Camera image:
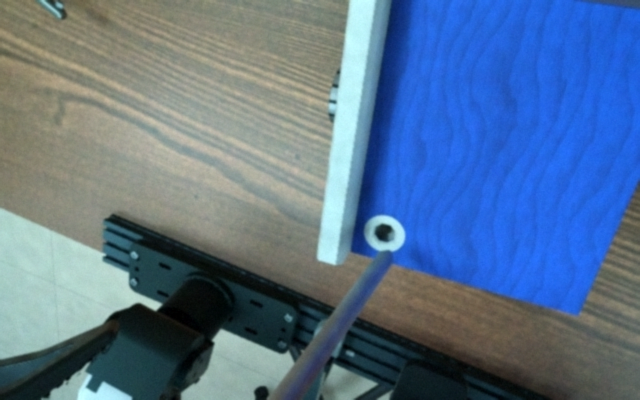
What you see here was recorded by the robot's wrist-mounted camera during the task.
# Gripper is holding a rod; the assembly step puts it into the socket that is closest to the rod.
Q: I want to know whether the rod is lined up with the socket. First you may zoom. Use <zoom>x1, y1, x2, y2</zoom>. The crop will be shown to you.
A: <zoom>340, 200, 440, 300</zoom>
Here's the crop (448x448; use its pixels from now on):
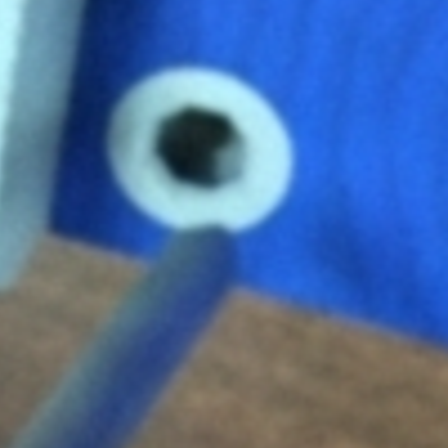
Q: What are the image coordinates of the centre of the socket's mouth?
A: [198, 152]
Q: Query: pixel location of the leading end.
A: [219, 238]
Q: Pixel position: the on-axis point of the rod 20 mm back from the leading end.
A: [148, 337]
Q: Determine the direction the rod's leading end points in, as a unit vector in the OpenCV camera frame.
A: [0.42, -0.33, 0.85]
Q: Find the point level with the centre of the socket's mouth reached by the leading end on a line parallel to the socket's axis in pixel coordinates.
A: [244, 177]
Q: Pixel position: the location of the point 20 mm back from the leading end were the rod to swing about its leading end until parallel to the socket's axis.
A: [171, 356]
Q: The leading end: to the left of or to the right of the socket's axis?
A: Right
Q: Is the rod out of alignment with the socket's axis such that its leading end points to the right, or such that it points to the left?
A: Right
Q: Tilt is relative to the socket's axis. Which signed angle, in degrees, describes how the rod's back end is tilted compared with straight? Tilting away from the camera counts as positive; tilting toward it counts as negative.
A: -2°
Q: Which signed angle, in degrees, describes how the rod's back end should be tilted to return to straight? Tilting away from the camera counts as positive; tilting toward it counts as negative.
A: +2°
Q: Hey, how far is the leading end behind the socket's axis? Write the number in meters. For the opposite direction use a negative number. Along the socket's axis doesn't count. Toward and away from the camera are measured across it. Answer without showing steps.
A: 0.0005
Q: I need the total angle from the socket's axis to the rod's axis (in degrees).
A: 7
